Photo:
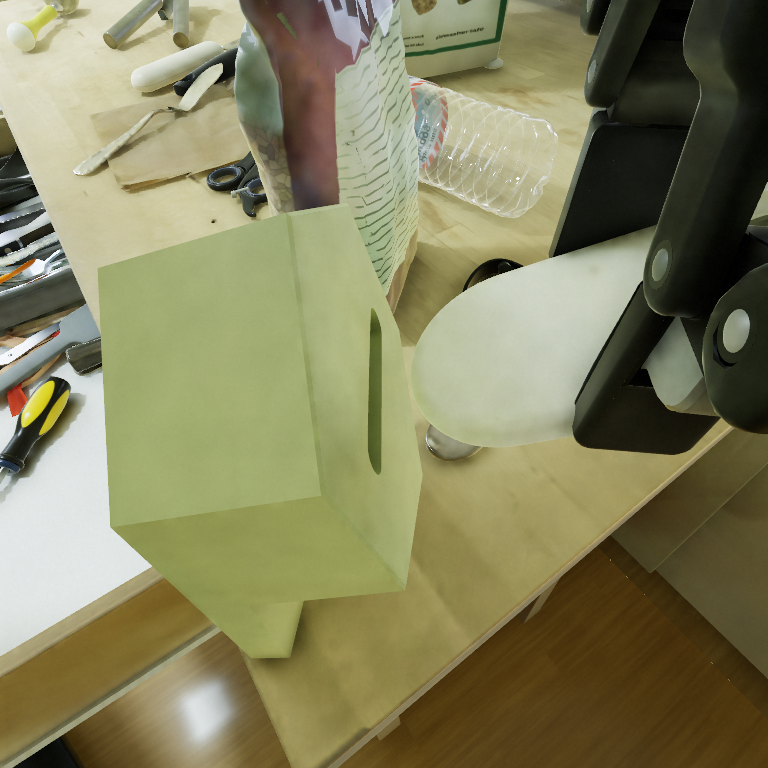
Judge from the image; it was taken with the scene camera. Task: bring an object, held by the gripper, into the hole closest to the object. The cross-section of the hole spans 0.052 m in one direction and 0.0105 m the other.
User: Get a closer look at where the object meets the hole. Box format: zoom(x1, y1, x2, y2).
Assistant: zoom(310, 220, 660, 570)
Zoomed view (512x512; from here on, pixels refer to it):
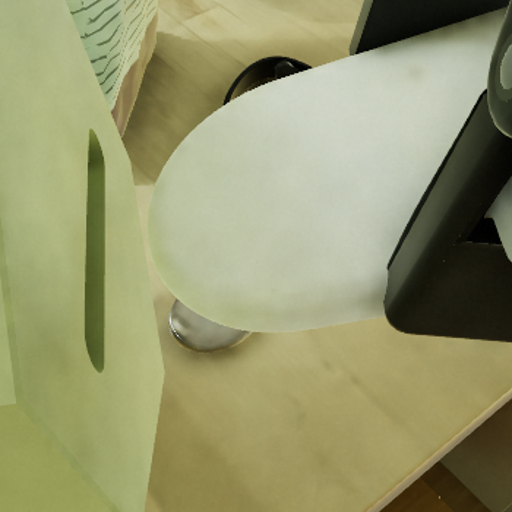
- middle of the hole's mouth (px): (95, 237)
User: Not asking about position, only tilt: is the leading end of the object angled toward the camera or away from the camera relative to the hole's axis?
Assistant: away
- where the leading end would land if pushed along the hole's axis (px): (96, 237)
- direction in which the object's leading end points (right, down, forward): [-0.87, 0.23, 0.44]
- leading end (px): (149, 226)
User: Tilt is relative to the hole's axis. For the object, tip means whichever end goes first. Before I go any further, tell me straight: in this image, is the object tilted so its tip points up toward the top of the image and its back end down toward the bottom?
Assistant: No
